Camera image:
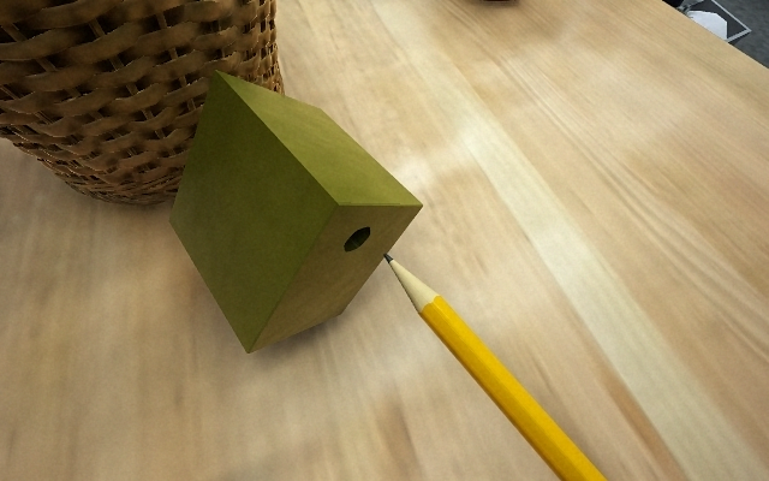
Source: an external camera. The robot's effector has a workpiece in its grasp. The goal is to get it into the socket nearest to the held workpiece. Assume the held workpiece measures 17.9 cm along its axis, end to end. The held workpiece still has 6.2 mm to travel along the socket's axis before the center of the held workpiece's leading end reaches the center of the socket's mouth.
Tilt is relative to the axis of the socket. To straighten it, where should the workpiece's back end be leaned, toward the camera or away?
It should be leaned toward the camera.
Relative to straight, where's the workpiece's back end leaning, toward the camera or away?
It's leaning away from the camera.
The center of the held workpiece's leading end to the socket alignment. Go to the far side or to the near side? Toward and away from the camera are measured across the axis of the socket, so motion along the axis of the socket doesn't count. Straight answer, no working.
Near side
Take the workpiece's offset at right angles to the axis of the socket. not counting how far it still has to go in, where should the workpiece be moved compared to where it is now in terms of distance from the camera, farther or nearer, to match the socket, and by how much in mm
nearer, 4.9 mm
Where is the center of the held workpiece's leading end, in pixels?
[383, 253]
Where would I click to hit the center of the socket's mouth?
[357, 239]
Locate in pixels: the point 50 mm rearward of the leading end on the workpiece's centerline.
[524, 413]
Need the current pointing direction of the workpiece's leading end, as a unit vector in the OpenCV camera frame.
[-0.64, -0.71, 0.30]
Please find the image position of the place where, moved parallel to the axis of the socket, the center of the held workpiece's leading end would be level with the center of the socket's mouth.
[369, 238]
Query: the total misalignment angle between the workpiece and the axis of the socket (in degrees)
4°
